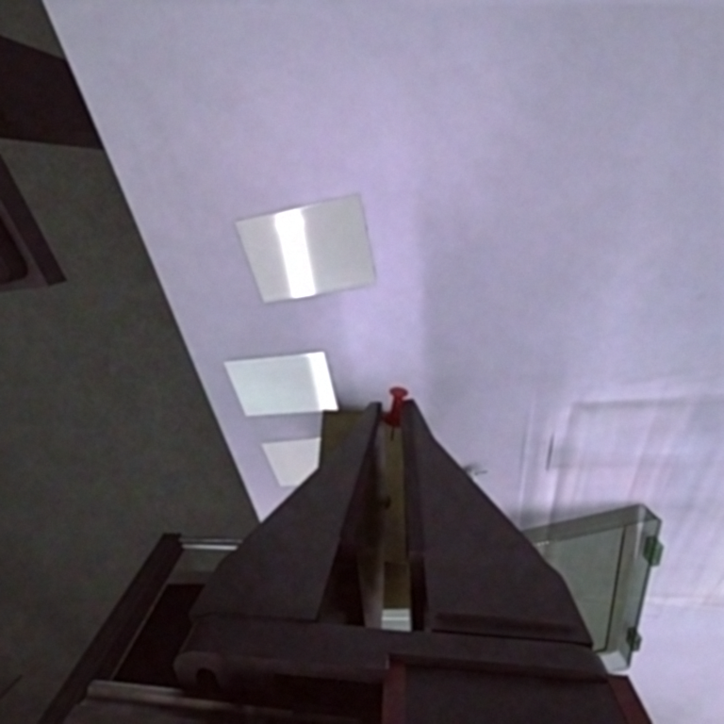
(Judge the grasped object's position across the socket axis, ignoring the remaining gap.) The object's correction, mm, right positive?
-2.0 mm

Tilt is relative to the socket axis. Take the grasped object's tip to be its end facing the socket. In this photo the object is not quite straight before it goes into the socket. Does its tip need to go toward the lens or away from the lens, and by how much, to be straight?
Away from the lens, 5°

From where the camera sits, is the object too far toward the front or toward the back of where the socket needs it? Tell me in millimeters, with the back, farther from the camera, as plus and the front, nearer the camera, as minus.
-1.6 mm

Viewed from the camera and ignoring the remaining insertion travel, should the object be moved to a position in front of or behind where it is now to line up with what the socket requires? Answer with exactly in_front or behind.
behind

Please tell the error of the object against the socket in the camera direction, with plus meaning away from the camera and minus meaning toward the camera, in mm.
-1.6 mm
